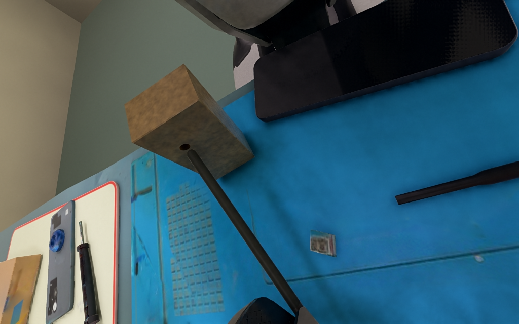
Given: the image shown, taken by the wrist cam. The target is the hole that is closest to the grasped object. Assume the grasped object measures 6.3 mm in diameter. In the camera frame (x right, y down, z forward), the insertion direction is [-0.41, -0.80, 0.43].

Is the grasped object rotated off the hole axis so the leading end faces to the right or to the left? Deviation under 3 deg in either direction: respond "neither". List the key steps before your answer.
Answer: Leading end at (189, 150)
50 mm back along its center line: (233, 215)
If it were straight, that would be at (214, 223)
The difference has a component of 21.6 px to the right
At about 1.83 px/mm, that's 21.6 / 1.83 = 11.8 mm
Its tail end leans asin(11.8 / 50) = 14° that way, so its leading end points to the left
Answer: left

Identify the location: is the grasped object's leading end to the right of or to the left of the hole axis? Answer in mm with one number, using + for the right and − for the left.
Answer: 2.0

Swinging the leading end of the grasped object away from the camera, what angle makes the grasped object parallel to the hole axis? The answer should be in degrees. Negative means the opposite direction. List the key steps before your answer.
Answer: If it were straight, the grasped object would be seen about 55° from end-on
It's seen about 64° from end-on
Its tail end leans 64 - 55 = 9° further from the camera, so its leading end points nearer to the camera
Answer: 9

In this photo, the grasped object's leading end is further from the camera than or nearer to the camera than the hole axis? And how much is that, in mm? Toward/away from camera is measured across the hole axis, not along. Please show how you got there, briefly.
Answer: Leading end at (189, 150), hole at (184, 147)
Gap along the axis ≈ 8.7 mm
Pushed straight in, it lands at (185, 140)
Its miss has a component of 6.6 px nearer to the camera
Scale that way ≈ 0.92 px/mm
Offset = 6.6 / 0.92 = 7.2 mm
Answer: nearer, 7.2 mm
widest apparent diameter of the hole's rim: 11 px
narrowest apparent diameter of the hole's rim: 6 px
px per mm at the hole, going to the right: 1.5
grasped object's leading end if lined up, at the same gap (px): (188, 157)
